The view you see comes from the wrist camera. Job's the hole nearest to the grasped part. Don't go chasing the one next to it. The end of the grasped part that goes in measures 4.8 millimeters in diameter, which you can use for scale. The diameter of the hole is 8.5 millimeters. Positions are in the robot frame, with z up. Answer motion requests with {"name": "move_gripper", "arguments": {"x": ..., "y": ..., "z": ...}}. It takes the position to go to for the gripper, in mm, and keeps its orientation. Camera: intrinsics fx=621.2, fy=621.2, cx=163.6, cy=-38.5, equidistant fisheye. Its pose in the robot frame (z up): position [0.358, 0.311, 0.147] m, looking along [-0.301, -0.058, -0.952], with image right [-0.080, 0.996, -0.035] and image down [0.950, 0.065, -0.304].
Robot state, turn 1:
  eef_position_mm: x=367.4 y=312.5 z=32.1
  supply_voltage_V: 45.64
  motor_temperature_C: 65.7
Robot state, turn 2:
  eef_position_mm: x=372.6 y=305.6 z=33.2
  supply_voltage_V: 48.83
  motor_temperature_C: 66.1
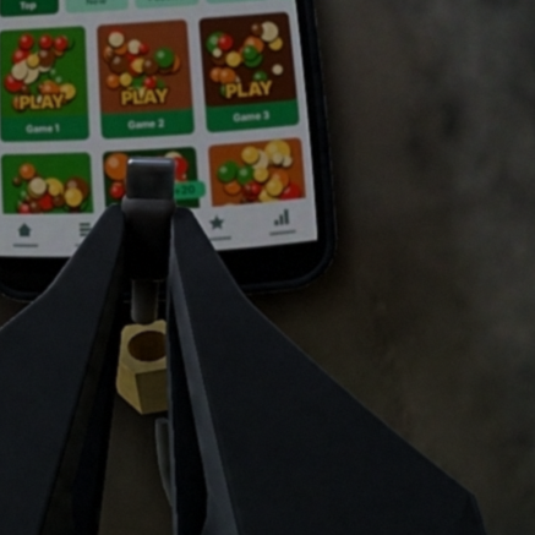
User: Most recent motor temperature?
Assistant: 66.1 C
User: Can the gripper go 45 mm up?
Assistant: {"name": "move_gripper", "arguments": {"x": 372.6, "y": 305.6, "z": 78.2}}
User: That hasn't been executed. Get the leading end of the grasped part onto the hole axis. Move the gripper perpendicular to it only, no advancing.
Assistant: {"name": "move_gripper", "arguments": {"x": 374.0, "y": 306.3, "z": 35.6}}
